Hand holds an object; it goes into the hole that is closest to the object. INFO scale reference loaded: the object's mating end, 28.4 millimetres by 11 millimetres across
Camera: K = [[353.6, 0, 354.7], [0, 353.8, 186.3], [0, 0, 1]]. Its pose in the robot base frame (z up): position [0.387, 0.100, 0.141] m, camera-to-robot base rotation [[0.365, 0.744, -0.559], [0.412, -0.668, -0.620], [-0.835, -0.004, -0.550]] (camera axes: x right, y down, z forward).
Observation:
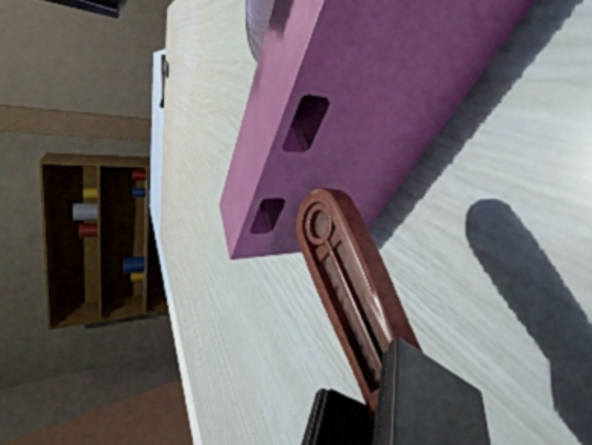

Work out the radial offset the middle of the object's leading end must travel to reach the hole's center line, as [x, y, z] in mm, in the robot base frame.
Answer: [0.0, 14.4, 0.4]

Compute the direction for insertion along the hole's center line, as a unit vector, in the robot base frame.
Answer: [-1.00, 0.00, 0.00]

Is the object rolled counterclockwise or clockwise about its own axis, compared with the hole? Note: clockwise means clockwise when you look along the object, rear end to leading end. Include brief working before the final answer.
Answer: Across its leading end, its midline runs from [306, 206] to [322, 186]
Matched to the hole, that would run from [309, 206] to [319, 186]
So it's rolled about 12° clockwise
Answer: clockwise

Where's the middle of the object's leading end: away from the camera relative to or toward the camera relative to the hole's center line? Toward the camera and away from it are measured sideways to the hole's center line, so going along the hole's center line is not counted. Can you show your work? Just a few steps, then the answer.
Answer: Leading end at [314, 196], hole at [305, 125]
Gap along the axis ≈ 27.2 mm
Pushed straight in, it lands at [296, 150]
Its miss has a component of 19.6 px away from the camera
Scale that way ≈ 1.63 px/mm
Offset = 19.6 / 1.63 = 12.0 mm
Answer: away

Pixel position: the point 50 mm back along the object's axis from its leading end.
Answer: [364, 312]

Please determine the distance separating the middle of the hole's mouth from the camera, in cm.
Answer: 15.4 cm

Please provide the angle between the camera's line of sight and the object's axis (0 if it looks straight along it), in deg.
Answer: 57 degrees

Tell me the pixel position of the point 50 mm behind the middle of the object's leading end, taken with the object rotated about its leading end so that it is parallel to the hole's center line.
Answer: [359, 312]

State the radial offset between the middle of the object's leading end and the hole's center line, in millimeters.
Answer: 14.4 mm
